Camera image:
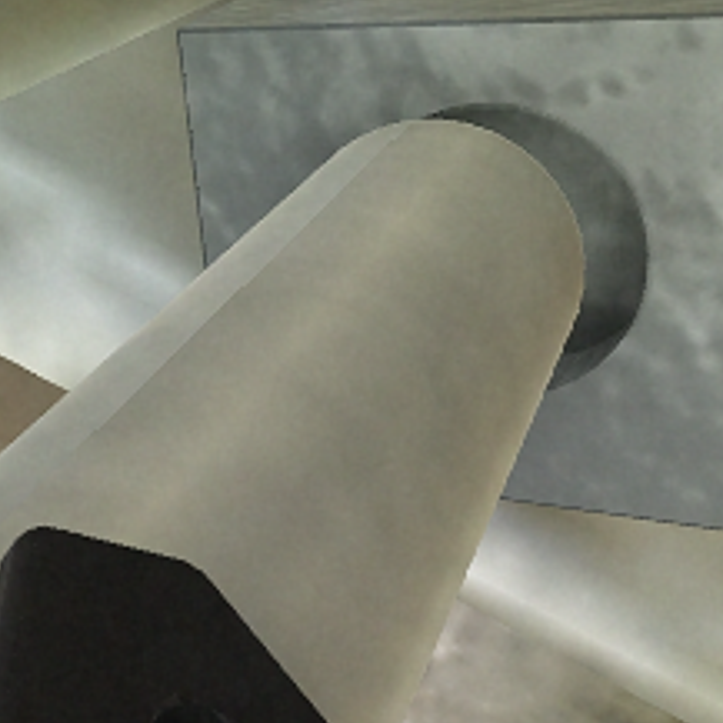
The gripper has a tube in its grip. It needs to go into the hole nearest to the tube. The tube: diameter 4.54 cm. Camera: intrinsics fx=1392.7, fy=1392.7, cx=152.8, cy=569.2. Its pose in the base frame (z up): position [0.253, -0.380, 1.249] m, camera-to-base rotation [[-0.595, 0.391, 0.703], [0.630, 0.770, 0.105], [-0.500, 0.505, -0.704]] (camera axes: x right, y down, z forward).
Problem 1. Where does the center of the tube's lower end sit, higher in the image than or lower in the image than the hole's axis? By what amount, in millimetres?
lower, 2 mm

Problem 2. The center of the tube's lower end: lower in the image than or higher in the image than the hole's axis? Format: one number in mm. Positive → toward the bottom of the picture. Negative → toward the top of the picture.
2

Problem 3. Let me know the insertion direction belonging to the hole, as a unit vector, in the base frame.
[0.00, 0.00, -1.00]

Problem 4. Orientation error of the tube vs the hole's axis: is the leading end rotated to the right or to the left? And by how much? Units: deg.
left, 7 deg

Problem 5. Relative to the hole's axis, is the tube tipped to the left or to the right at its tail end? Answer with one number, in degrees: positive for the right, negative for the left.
7

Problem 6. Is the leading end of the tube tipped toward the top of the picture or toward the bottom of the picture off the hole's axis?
down

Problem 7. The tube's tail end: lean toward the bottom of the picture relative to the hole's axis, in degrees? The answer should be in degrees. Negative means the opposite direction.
-4

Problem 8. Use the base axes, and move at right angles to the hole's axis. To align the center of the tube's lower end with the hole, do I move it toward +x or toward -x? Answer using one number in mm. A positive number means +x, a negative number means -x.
-6

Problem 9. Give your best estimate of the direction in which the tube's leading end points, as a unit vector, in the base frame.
[0.13, -0.05, -0.99]

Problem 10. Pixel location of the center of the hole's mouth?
(491, 257)

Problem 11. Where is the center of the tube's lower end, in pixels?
(429, 272)

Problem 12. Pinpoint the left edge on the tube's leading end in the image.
(286, 248)

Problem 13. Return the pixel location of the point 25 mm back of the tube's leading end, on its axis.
(387, 330)

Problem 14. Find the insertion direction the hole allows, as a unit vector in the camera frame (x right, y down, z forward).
[0.50, -0.50, 0.70]

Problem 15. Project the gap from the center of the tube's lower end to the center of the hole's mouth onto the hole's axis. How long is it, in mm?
7 mm

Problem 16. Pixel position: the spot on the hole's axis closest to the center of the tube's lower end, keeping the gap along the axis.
(476, 272)

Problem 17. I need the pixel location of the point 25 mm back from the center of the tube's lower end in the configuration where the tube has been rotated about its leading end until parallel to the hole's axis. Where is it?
(364, 336)

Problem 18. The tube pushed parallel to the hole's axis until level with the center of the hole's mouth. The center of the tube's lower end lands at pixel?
(444, 257)
